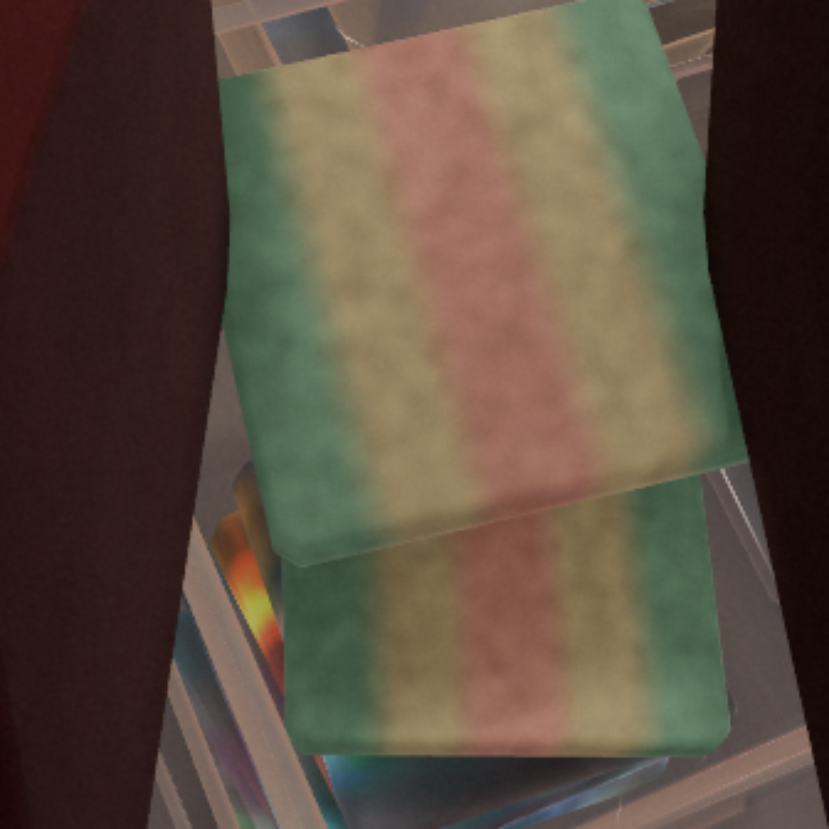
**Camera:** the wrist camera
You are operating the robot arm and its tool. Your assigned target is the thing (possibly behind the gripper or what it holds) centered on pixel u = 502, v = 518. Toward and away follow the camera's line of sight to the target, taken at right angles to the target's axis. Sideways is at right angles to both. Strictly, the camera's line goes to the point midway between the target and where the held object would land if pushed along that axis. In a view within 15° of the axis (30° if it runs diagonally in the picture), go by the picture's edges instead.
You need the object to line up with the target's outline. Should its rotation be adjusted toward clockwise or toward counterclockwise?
It should be adjusted toward clockwise.
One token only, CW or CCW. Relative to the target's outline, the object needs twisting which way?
CW
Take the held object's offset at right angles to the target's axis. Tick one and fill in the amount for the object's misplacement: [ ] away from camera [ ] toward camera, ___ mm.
Away from camera, 1.5 mm
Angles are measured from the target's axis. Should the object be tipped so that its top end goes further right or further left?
right
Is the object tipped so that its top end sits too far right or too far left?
left
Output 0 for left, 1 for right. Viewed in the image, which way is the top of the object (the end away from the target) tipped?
0
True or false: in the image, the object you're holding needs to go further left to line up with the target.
False
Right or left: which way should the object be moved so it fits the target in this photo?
right
